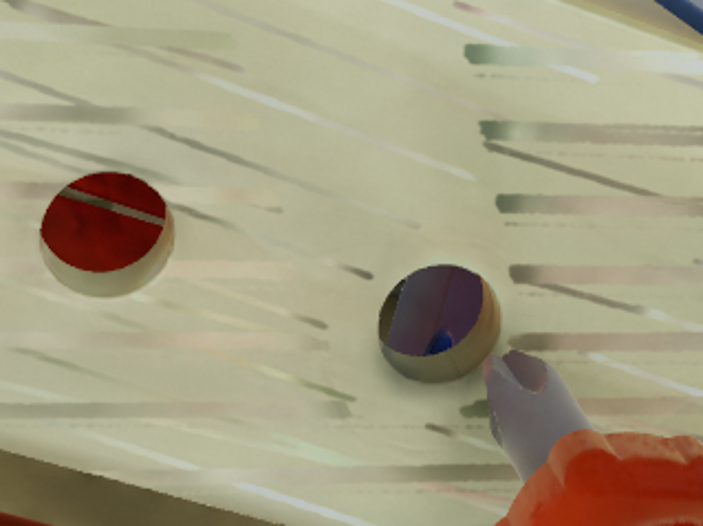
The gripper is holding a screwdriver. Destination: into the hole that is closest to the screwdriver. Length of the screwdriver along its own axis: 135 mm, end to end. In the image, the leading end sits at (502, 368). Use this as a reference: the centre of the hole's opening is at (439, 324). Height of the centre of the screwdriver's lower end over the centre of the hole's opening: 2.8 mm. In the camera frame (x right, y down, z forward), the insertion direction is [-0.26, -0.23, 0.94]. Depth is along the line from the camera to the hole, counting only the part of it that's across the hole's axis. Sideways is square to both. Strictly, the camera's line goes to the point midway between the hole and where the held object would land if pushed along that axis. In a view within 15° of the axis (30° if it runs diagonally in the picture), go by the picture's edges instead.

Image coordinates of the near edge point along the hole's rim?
(409, 275)
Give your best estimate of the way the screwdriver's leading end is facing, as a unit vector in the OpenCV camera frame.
[-0.22, -0.16, 0.96]
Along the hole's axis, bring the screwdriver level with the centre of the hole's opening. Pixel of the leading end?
(497, 359)
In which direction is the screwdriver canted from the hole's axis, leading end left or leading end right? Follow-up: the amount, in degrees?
0°
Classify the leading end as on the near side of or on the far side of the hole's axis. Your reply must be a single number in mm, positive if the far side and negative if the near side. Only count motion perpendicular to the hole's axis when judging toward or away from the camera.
+8
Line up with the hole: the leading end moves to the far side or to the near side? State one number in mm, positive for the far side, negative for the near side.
-8
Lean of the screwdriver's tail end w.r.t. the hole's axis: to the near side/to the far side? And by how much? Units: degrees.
near side, 4°
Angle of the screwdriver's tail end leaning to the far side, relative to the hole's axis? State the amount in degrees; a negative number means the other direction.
-4
